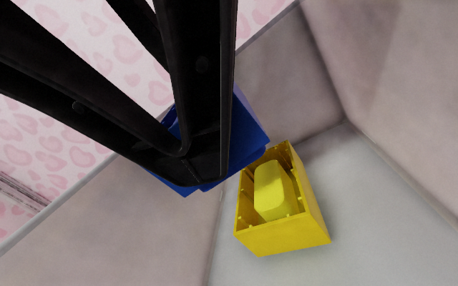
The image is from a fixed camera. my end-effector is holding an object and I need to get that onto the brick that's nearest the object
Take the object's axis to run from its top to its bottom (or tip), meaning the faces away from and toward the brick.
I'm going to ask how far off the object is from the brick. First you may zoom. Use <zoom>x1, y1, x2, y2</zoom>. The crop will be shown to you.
<zoom>130, 26, 390, 286</zoom>
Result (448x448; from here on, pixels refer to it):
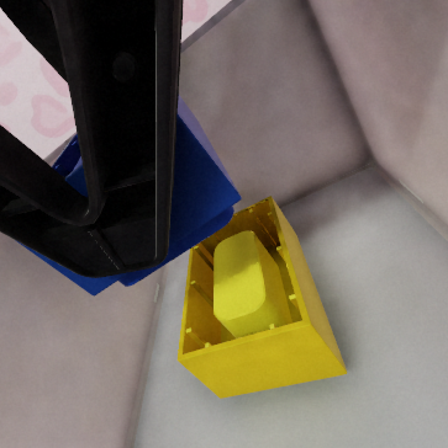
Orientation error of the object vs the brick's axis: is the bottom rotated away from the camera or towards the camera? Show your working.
Bottom at (169, 200)
10 mm back along its center line: (142, 171)
If it were straight, that would be at (144, 169)
The difference has a component of 0.7 px towards the camera
At about 0.99 px/mm, that's 0.7 / 0.99 = 0.7 mm
Its top leans asin(0.7 / 10) = 4° that way, so its bottom points away from the camera
Final answer: away
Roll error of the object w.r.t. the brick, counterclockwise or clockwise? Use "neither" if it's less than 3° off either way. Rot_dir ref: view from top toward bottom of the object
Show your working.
Across its bottom, its midline runs from (128, 229) to (214, 168)
Matched to the brick, that would run from (130, 223) to (216, 173)
So it's rolled about 10° counterclockwise
Final answer: counterclockwise
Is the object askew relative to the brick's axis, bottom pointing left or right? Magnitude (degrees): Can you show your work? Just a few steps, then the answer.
Bottom at (169, 200)
10 mm back along its center line: (142, 171)
If it were straight, that would be at (144, 169)
The difference has a component of 2.3 px left
At about 4.33 px/mm, that's 2.3 / 4.33 = 0.5 mm
Its top leans asin(0.5 / 10) = 3° that way, so its bottom points right
Final answer: right, 3°
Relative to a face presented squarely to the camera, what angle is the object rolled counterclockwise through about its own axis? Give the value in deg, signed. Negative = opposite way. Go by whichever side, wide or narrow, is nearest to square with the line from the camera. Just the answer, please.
-17
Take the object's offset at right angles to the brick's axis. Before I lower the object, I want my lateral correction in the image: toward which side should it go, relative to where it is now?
The right.
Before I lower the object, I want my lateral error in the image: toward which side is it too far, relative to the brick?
The left.
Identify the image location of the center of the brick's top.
(231, 264)
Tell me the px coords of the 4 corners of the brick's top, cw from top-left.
(190, 233), (271, 194), (312, 324), (175, 362)
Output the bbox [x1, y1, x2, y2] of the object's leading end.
[122, 139, 239, 293]
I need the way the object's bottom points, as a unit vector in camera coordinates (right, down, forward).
[0.62, 0.66, 0.43]
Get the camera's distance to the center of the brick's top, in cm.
8.5 cm
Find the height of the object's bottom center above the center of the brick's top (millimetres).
27.1 mm
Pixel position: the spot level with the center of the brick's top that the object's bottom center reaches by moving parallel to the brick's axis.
(227, 270)
